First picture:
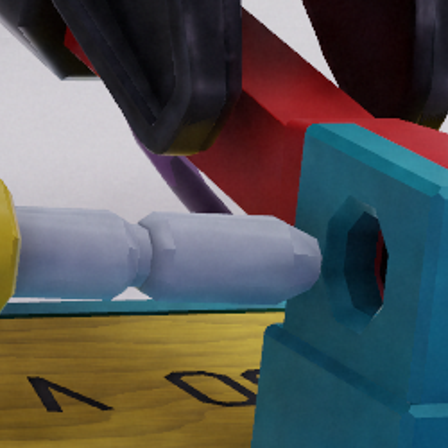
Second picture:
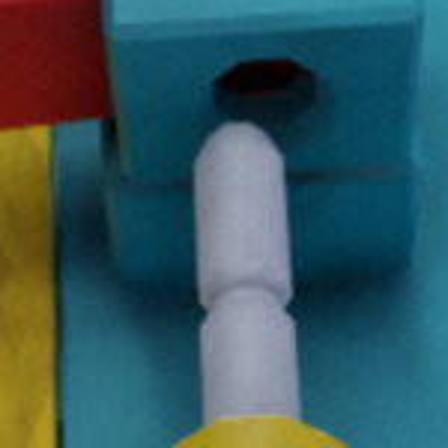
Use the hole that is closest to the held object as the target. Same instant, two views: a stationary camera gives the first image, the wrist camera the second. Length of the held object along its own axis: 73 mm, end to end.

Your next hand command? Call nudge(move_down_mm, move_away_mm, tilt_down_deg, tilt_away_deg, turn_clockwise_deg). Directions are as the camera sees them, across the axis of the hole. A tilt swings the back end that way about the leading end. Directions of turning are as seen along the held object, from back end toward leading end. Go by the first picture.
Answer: nudge(0.4, -2.9, 3, 1, 0)
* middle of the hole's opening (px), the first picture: (356,264)
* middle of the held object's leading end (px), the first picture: (310,261)
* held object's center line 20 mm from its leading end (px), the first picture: (122,255)
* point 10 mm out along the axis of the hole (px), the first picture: (263,266)
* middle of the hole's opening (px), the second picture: (266,103)
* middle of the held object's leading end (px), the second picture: (237,138)
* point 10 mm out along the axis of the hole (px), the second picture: (271,194)
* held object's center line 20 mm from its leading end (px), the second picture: (247,321)
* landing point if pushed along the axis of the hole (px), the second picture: (235,108)
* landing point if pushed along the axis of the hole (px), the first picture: (342,261)
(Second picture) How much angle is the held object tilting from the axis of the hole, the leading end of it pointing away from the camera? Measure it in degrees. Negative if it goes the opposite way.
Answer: 3
